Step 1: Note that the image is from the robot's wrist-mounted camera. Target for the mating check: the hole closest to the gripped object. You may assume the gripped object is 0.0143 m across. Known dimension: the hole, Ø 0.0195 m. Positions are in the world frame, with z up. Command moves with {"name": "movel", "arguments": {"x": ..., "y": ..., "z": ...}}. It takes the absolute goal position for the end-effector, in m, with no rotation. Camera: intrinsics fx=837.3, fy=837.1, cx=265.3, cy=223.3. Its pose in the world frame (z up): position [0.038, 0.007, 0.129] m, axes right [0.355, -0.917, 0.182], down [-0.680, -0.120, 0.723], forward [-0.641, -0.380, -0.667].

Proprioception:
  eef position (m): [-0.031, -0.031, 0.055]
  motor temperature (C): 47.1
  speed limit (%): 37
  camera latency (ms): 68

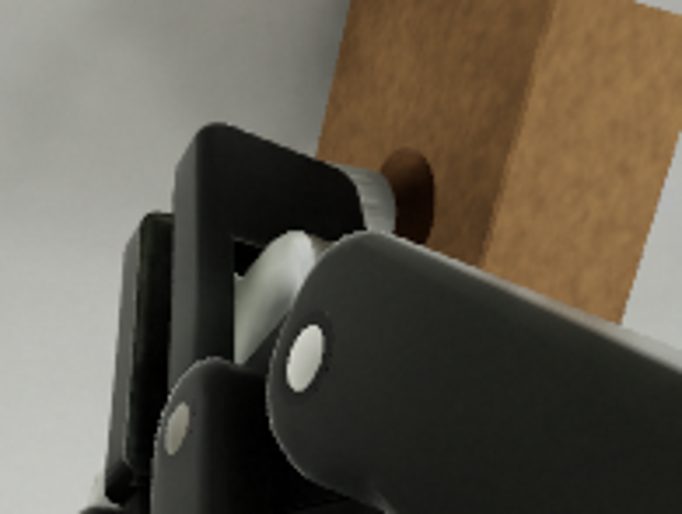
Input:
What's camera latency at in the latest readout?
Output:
68 ms
